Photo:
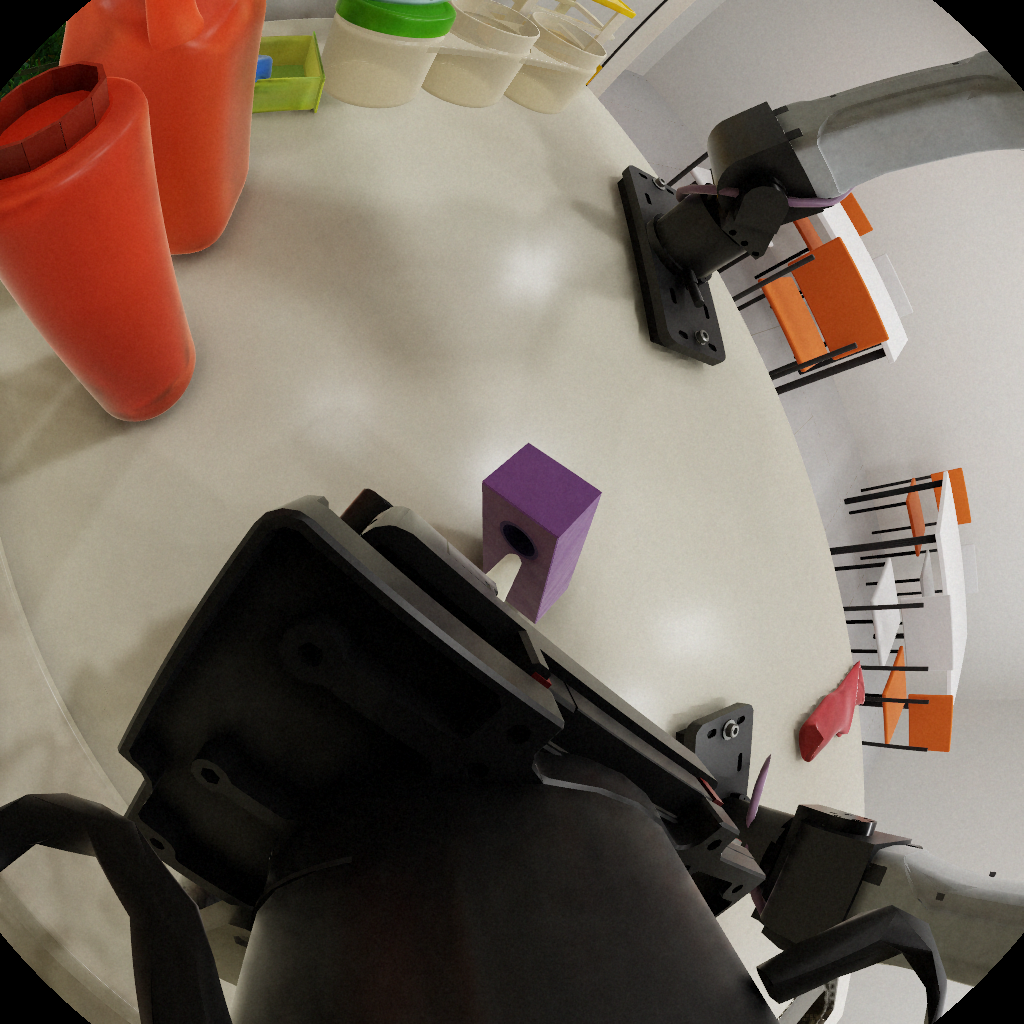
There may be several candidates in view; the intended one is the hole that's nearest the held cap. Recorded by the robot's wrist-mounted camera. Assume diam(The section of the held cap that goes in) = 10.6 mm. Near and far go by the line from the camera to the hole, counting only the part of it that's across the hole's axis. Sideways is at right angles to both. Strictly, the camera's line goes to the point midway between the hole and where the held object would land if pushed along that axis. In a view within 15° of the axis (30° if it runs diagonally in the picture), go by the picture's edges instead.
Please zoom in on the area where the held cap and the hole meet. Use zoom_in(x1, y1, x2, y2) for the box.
zoom_in(480, 490, 580, 590)
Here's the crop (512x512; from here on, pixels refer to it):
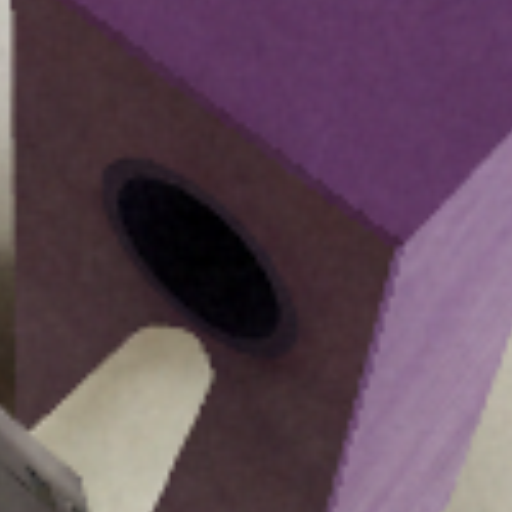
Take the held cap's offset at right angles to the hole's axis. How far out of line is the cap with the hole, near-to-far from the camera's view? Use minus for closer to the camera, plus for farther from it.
+2.4 mm
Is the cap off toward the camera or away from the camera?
away from the camera
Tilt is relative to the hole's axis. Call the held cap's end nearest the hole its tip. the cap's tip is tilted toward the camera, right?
no
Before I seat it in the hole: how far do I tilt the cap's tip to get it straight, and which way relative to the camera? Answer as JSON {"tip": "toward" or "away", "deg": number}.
{"tip": "toward", "deg": 17}
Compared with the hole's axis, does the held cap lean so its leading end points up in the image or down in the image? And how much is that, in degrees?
7 deg up
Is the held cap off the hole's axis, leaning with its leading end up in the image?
yes
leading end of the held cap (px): [183, 343]
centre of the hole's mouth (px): [197, 259]
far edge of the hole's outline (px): [167, 290]
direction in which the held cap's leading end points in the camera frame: [0.45, -0.56, 0.69]
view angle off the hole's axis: 65 deg
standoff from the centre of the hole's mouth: 4.3 mm
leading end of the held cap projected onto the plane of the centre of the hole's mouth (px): [222, 304]
